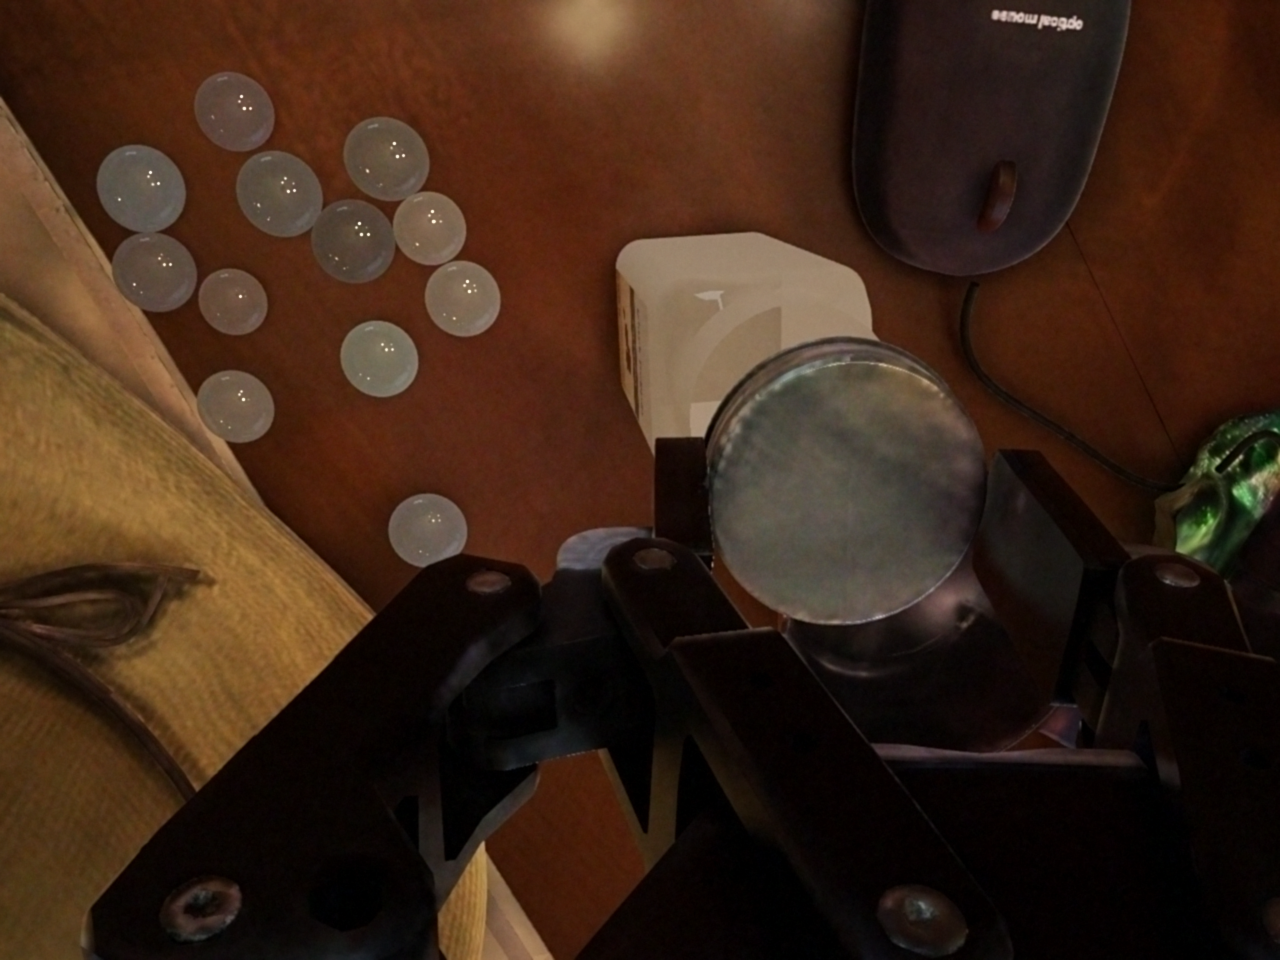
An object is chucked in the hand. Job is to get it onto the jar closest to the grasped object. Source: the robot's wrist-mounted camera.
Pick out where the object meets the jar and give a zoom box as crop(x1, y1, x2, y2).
crop(550, 160, 980, 590)
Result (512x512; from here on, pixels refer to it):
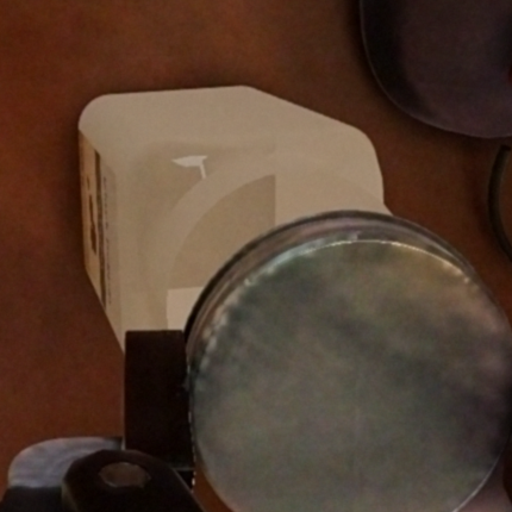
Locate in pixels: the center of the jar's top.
(292, 300)
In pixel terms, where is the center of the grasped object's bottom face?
(338, 373)
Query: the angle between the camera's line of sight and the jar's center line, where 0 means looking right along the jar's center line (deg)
22 degrees
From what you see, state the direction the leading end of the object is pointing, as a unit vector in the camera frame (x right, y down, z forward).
[-0.01, -0.32, 0.95]
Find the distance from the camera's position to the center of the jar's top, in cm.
19.1 cm
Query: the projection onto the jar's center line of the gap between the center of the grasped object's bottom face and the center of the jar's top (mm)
20 mm
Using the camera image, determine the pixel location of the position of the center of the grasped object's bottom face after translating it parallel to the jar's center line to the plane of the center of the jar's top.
(298, 330)
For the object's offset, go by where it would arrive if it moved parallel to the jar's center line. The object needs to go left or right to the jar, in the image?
Left
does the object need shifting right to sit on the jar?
no
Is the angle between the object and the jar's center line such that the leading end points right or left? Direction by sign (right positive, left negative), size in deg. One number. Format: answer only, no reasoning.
7
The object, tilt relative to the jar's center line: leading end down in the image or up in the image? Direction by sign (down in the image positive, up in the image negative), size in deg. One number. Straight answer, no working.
0
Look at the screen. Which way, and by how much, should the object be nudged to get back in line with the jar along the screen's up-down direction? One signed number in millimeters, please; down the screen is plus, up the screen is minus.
-5 mm
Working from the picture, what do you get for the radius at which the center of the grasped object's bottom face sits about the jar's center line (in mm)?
5 mm
